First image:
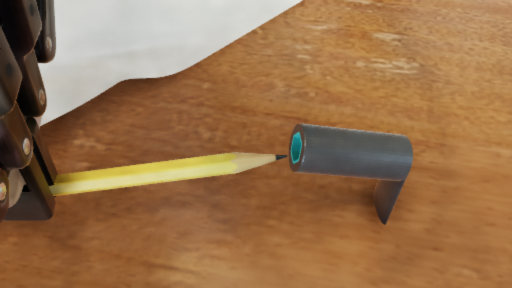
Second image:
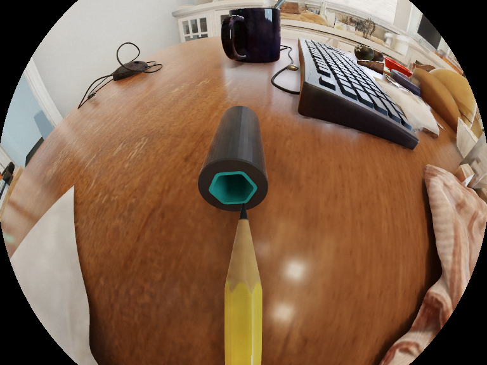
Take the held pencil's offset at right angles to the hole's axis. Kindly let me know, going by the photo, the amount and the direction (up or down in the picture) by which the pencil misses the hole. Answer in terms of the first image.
Down, 3.1 mm
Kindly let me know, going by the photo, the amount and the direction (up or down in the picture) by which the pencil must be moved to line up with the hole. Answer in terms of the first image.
Up, 3.1 mm
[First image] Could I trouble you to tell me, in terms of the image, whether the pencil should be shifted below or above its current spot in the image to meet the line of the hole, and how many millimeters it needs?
Above, 3.1 mm
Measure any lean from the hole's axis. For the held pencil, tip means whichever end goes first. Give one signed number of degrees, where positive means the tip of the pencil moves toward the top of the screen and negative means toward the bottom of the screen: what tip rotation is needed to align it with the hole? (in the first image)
-12.6
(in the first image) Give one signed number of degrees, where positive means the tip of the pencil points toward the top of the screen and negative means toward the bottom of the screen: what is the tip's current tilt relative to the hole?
12.6
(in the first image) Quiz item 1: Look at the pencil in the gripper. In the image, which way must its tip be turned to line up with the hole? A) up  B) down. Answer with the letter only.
B
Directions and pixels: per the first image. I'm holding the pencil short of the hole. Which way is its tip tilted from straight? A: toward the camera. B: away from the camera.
A
